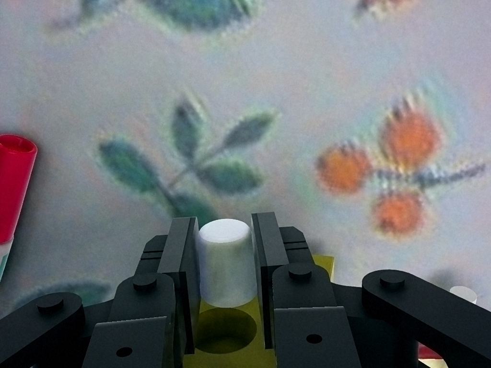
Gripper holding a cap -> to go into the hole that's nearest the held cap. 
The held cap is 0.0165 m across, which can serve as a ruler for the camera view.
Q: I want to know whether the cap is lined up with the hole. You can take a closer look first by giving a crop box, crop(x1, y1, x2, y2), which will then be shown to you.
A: crop(80, 128, 320, 368)
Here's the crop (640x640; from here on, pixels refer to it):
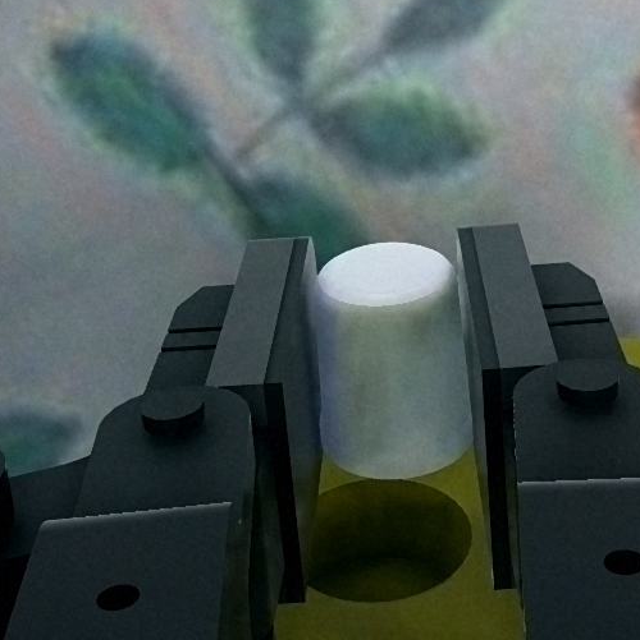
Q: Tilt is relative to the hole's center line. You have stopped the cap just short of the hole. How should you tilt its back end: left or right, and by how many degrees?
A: Right, 2°
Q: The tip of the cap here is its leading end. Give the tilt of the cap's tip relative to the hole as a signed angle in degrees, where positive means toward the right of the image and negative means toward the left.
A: +2°
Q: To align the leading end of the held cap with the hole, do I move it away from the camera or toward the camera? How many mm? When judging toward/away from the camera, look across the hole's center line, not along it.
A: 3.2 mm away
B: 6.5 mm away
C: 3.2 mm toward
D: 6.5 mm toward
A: A
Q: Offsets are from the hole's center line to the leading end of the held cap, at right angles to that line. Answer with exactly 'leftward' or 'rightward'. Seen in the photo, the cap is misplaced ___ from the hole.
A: rightward
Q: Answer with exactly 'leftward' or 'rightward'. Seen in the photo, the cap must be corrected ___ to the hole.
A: leftward
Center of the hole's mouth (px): x=377, y=536
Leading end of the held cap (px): x=398, y=433
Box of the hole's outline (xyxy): [283, 478, 471, 601]
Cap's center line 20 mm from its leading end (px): x=384, y=268
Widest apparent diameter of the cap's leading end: 155 px
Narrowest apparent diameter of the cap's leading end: 89 px
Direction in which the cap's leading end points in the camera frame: [0.06, 0.92, 0.39]
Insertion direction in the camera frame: [0.03, 0.91, 0.40]
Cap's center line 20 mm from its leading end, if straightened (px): x=390, y=269
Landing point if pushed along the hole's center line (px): x=404, y=553
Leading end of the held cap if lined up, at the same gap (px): x=371, y=418
